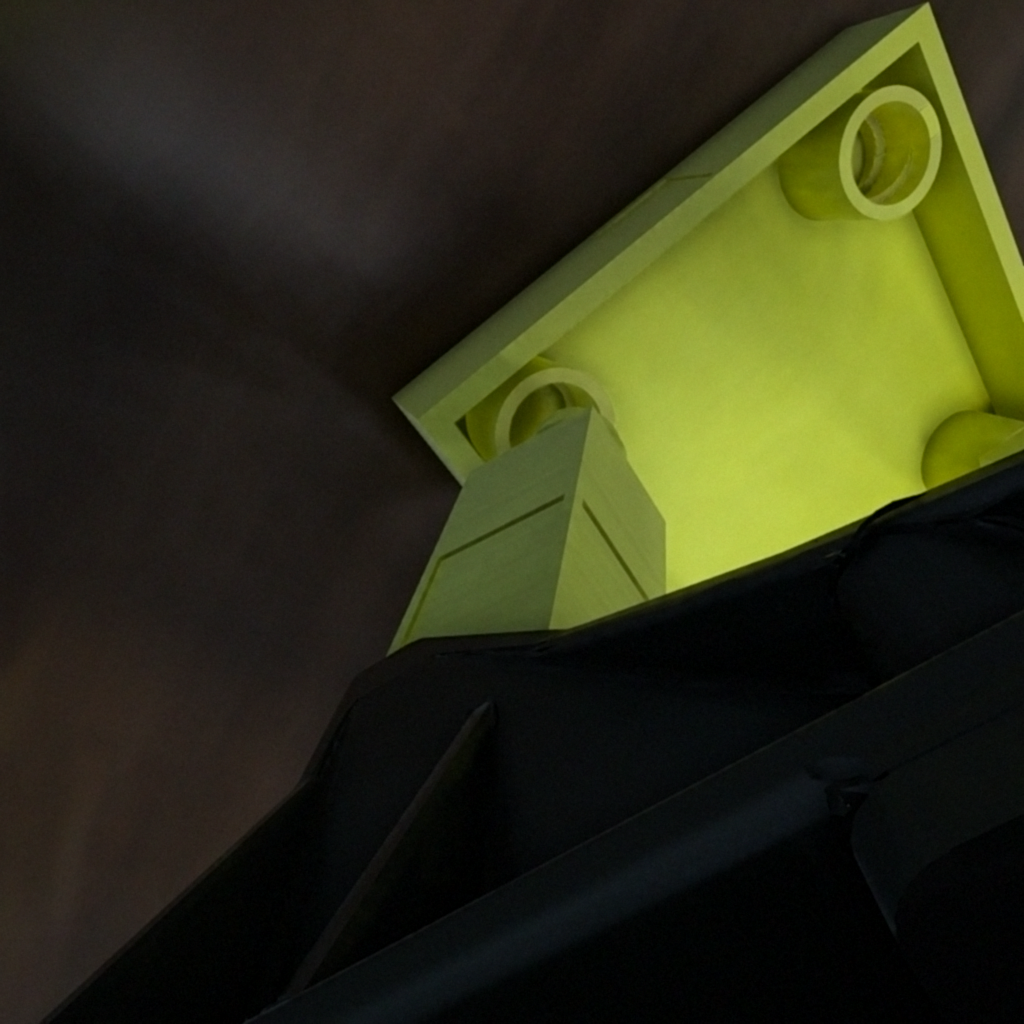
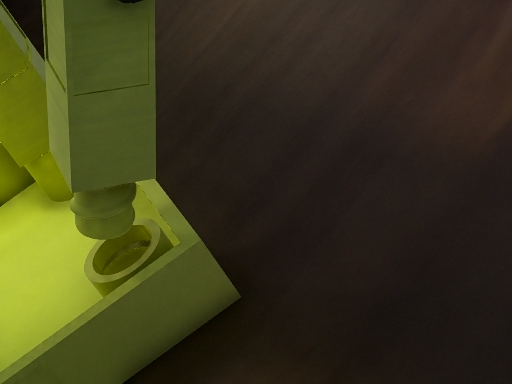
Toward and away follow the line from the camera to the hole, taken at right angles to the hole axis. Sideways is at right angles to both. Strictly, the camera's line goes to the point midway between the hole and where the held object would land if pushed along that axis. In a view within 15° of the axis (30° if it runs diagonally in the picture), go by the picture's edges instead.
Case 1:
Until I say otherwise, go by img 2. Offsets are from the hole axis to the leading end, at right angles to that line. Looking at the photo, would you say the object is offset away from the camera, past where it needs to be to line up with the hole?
Yes
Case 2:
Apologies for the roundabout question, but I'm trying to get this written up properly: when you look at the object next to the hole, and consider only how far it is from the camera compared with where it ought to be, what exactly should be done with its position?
Move it closer to the camera
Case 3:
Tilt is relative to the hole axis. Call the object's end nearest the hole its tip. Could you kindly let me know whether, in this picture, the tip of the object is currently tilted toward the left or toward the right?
The tip is tilted toward the left.
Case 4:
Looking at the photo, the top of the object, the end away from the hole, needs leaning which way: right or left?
left
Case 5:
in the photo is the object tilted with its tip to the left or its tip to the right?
left
